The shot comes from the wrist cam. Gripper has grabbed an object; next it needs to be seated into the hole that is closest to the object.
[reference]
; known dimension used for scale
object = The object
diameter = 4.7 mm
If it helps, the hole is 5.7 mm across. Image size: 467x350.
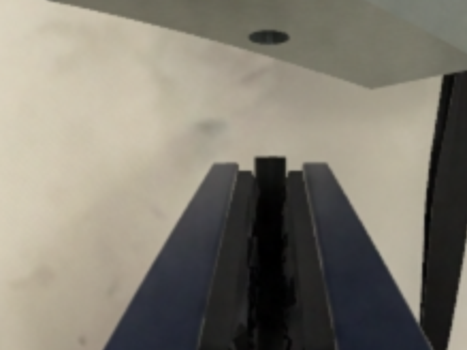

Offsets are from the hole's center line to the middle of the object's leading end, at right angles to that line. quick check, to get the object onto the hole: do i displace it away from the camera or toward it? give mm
toward the camera, 8 mm
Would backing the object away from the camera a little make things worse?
Yes
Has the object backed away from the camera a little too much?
Yes
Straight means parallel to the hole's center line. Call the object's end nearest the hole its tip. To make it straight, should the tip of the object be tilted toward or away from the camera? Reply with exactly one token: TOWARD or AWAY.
AWAY
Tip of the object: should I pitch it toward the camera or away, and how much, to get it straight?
Away, 8°
